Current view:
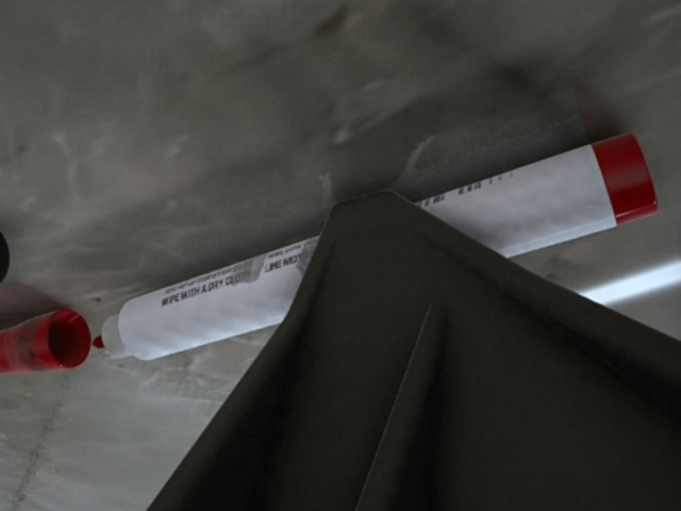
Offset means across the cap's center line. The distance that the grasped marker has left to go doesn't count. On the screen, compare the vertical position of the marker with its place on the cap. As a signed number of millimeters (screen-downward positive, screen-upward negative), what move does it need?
-2 mm

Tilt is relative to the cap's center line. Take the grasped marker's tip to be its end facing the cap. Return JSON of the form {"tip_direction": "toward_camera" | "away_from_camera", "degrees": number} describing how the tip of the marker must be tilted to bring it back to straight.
{"tip_direction": "toward_camera", "degrees": 4}

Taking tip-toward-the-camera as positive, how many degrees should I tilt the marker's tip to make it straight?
4 degrees

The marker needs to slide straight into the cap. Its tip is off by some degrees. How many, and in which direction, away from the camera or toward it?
4 degrees, away from the camera.

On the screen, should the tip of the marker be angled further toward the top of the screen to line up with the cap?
Yes

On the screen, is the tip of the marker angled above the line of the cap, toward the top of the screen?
No
